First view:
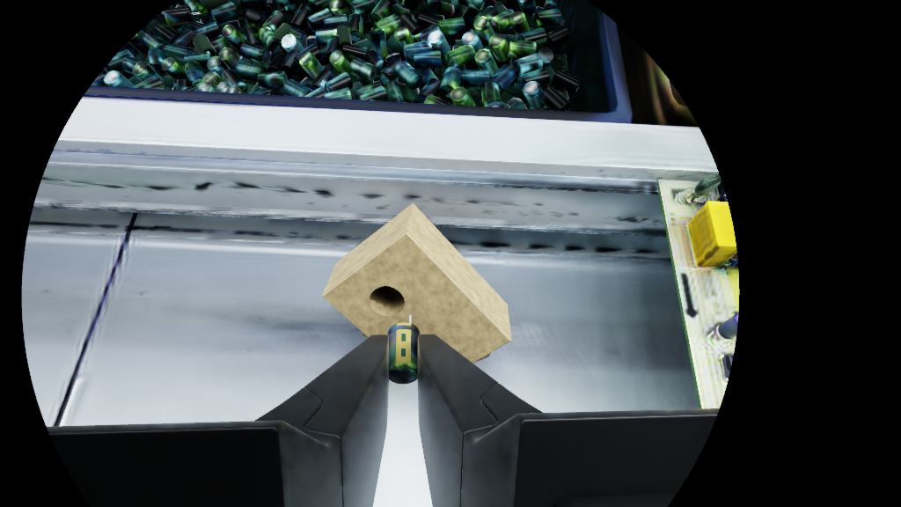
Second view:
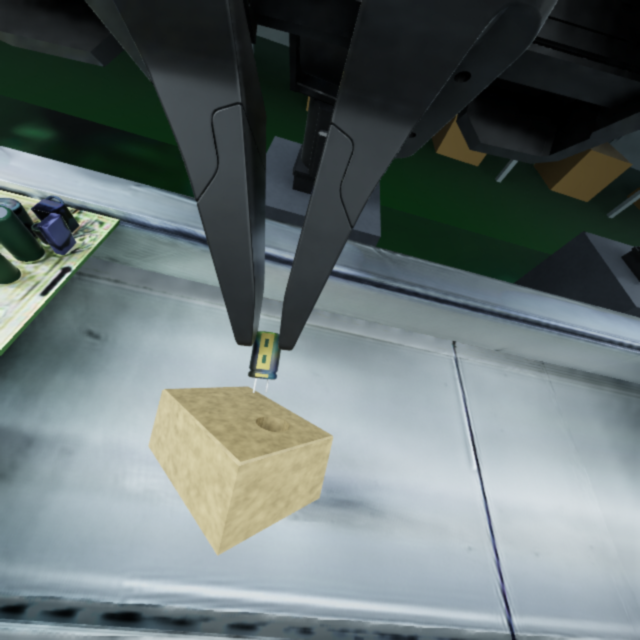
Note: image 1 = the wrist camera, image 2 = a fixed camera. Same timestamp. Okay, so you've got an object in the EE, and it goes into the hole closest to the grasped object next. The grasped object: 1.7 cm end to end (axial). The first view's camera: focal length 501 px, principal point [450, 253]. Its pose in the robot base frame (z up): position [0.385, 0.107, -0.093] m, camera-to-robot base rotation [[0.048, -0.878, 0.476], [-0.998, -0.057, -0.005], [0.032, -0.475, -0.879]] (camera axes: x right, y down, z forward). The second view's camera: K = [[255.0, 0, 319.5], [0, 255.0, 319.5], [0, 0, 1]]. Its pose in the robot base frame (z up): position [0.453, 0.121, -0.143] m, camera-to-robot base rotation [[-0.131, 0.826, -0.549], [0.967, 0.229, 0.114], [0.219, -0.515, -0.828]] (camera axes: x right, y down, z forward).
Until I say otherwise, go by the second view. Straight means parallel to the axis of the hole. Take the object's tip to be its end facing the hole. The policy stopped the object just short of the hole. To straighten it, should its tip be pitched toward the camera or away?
Its tip should be pitched away from the camera.

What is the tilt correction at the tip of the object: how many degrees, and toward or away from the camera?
12° away from the camera

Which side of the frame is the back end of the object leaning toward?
Left

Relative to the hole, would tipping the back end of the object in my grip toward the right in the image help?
Yes
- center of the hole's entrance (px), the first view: [386, 301]
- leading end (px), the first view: [404, 319]
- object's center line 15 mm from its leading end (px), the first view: [403, 366]
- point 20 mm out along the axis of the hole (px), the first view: [375, 349]
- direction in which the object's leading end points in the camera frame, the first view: [-0.06, -0.66, 0.75]
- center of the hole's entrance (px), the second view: [273, 423]
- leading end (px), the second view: [259, 393]
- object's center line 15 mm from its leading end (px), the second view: [268, 341]
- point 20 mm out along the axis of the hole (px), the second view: [289, 356]
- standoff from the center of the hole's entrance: 8 mm
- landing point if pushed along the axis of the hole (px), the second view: [253, 420]
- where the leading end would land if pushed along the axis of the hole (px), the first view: [407, 302]
